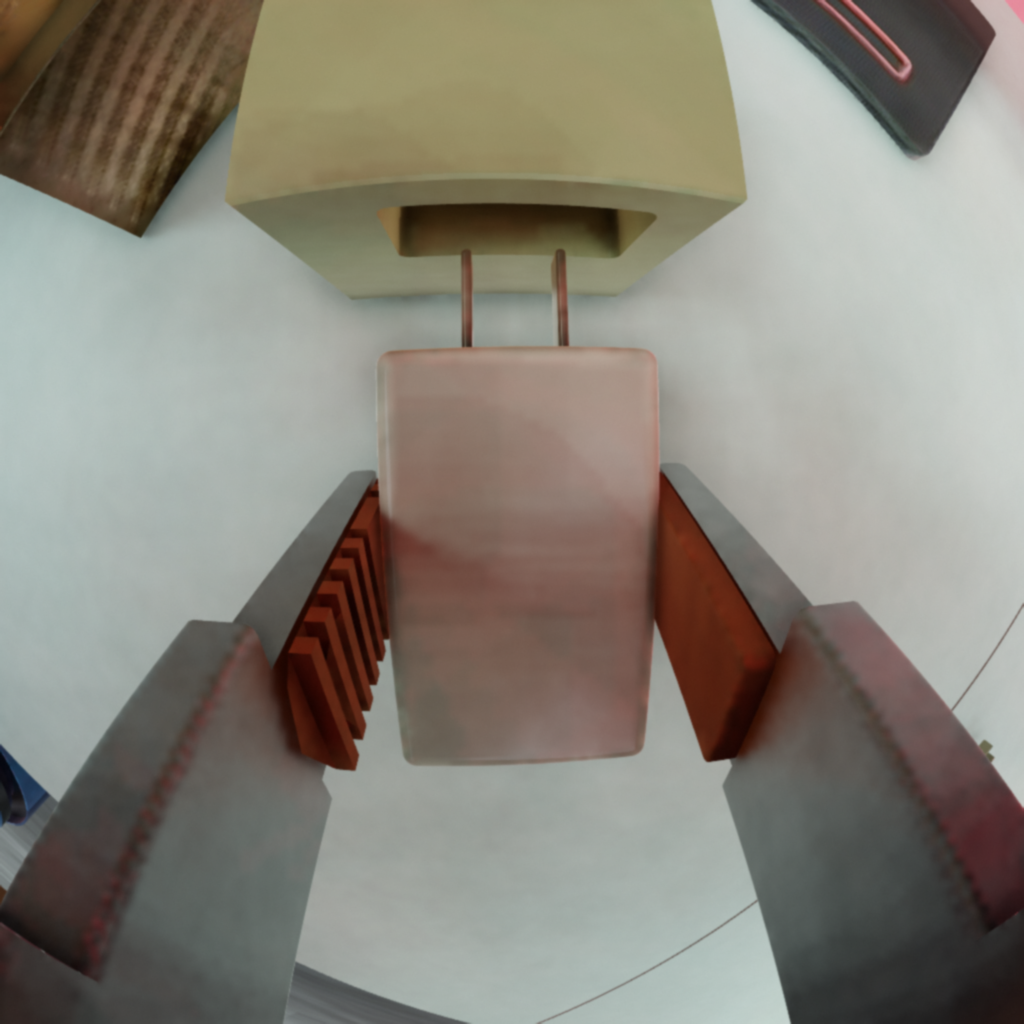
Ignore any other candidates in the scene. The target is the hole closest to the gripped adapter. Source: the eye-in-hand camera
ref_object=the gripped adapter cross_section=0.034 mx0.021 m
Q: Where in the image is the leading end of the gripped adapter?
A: (512, 255)
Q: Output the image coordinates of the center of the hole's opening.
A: (514, 232)
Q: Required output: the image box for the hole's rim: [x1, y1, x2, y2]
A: [373, 208, 661, 259]
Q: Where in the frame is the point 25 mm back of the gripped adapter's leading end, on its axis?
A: (516, 431)
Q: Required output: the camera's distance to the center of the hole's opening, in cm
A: 7.5 cm
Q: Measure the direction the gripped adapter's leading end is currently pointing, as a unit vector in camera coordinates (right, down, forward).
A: [-0.02, -0.99, -0.13]
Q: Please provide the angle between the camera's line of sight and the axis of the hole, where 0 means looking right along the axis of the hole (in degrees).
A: 70.6
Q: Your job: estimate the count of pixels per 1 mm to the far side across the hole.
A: 2.3
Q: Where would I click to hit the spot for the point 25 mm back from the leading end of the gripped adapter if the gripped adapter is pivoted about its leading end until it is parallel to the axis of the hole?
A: (514, 431)
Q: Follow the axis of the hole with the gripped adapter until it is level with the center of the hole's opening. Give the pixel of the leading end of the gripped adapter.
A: (512, 232)
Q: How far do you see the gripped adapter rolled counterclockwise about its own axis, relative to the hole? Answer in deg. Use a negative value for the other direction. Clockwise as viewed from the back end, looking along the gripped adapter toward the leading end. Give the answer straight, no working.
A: 1.1
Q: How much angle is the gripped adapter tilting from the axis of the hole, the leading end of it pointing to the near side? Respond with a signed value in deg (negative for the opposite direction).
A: -4.3
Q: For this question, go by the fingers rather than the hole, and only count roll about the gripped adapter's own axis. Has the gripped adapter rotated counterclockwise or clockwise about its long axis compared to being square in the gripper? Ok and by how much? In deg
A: 2.1 degrees clockwise
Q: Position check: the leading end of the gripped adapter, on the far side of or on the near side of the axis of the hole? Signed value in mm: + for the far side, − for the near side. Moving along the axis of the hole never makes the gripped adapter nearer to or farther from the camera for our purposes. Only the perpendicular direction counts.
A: 0
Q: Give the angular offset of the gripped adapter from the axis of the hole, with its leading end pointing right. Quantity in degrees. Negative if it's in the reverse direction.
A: -0.6
